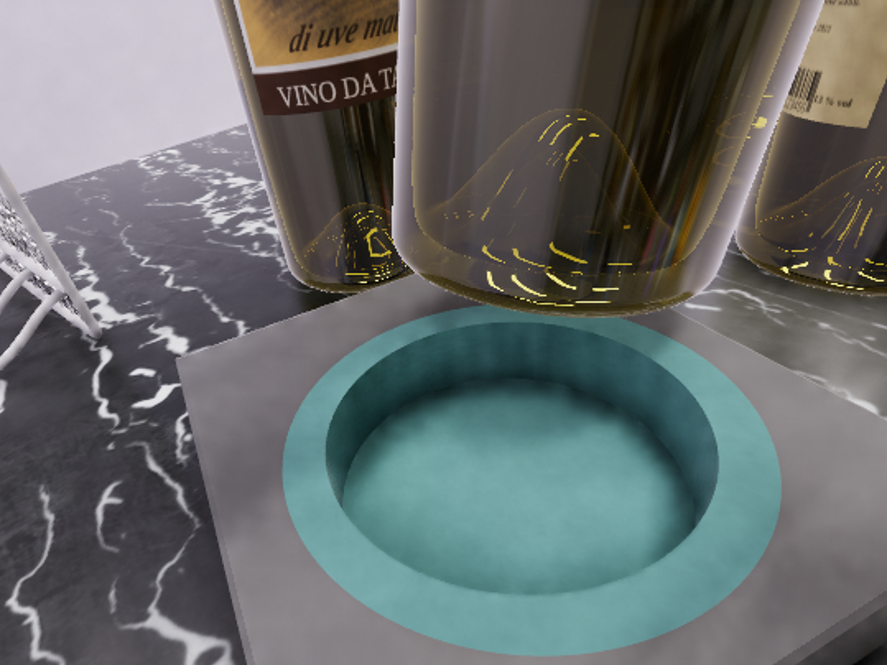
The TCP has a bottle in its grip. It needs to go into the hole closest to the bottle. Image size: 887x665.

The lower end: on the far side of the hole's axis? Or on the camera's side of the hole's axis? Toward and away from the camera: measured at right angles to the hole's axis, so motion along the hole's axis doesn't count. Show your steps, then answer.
Lower end at (541,256), hole at (505,423)
Gap along the axis ≈ 14.5 mm
Pushed straight in, it lands at (539,306)
Its miss has a component of 115.4 px away from the camera
Scale that way ≈ 2.5 px/mm
Offset = 115.4 / 2.5 = 46.2 mm
Final answer: far side
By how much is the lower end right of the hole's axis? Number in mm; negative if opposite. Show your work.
Lower end at (541,256), hole at (505,423)
Gap along the axis ≈ 14.5 mm
Pushed straight in, it lands at (539,306)
Its miss has a component of 30.8 px right
Scale that way ≈ 4.32 px/mm
Offset = 30.8 / 4.32 = 7.1 mm
Final answer: 7.1
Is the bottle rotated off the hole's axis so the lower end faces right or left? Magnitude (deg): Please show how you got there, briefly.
Lower end at (541,256)
30 mm back along its center line: (567,124)
If it were straight, that would be at (547,128)
The difference has a component of 21.2 px right
At about 4.84 px/mm, that's 21.2 / 4.84 = 4.4 mm
Its upper end leans asin(4.4 / 30) = 8° that way, so its lower end points left
Final answer: left, 8°
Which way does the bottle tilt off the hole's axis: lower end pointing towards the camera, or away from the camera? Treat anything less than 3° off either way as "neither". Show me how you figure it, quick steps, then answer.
If it were straight, the bottle would be seen about 63° from end-on
It's seen about 70° from end-on
Its upper end leans 70 - 63 = 7° away from the camera, so its lower end points towards the camera
Final answer: towards
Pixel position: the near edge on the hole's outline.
(495,593)
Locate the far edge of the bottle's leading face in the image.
(538,214)
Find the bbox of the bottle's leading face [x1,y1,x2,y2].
[398, 213, 700, 323]
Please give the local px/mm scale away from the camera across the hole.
3.3
